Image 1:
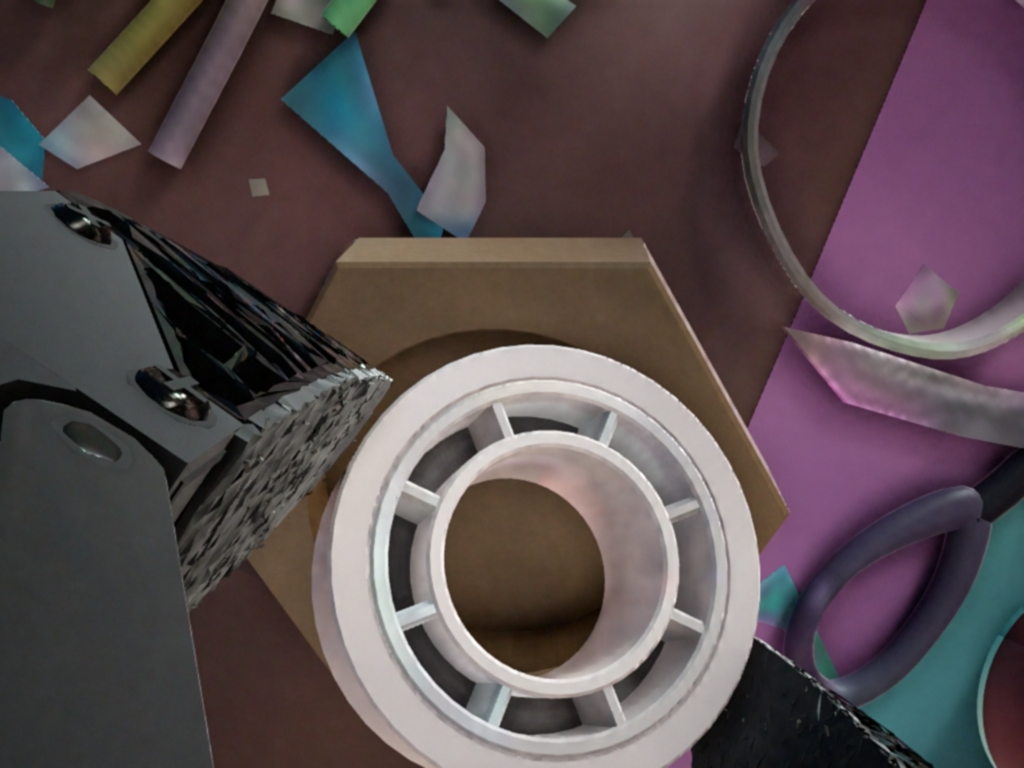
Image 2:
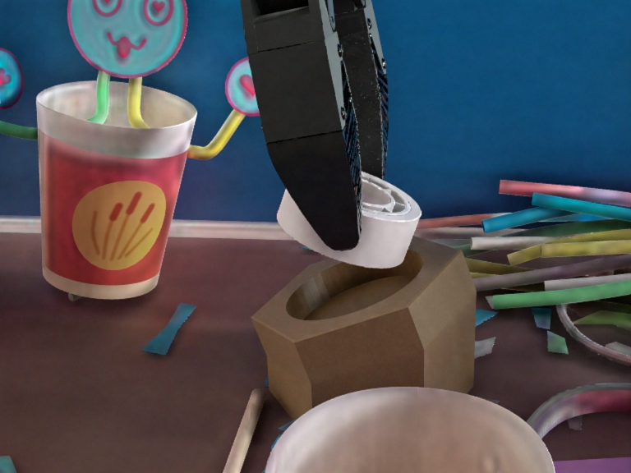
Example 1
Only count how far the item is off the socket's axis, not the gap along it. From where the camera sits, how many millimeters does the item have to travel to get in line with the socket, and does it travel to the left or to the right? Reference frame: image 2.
1.7 mm, to the left
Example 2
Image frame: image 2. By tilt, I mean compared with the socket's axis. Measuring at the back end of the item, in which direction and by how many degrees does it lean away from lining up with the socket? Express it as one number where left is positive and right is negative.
-38°
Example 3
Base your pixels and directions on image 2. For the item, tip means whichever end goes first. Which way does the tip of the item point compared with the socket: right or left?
Left
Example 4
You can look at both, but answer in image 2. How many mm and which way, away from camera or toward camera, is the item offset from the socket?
2.8 mm toward the camera.
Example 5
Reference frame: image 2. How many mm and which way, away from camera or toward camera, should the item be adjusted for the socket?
2.8 mm away from the camera.
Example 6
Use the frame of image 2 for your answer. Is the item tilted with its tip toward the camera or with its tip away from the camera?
It's tilted 7° with its tip away from the camera.
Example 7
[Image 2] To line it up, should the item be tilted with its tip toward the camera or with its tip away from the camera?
Tilt it 7° with its tip toward the camera.
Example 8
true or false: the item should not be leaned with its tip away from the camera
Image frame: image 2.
true
